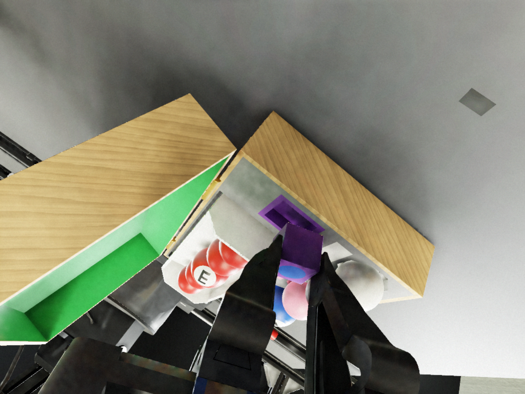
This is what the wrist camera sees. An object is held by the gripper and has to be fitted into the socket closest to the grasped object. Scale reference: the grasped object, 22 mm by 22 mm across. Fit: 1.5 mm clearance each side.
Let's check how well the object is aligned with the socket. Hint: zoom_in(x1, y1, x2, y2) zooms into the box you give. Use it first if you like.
zoom_in(240, 140, 390, 290)
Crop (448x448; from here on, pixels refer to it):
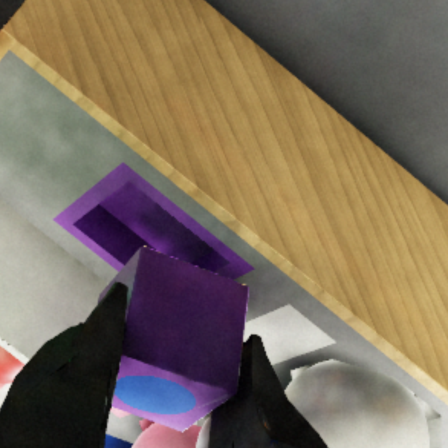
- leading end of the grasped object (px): (172, 289)
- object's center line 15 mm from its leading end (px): (159, 360)
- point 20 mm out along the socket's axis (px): (102, 321)
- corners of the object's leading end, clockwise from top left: (142, 243), (251, 285), (199, 330), (98, 293)
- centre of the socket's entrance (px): (148, 242)
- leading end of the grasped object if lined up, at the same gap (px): (131, 272)
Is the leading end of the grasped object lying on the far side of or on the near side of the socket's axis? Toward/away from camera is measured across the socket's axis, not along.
near side
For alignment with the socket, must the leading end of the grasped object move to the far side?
yes
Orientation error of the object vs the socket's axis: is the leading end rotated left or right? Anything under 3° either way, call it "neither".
left
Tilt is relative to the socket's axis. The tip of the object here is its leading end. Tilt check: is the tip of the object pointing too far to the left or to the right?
left
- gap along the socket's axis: 7.8 mm
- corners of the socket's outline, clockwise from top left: (71, 222), (129, 180), (232, 264), (164, 297)
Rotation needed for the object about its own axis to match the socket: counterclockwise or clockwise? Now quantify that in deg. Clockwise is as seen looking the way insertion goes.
9° clockwise
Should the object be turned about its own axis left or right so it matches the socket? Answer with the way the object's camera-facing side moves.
right
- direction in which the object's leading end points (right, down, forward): [0.21, -0.78, 0.59]
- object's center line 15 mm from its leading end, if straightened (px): (138, 352)
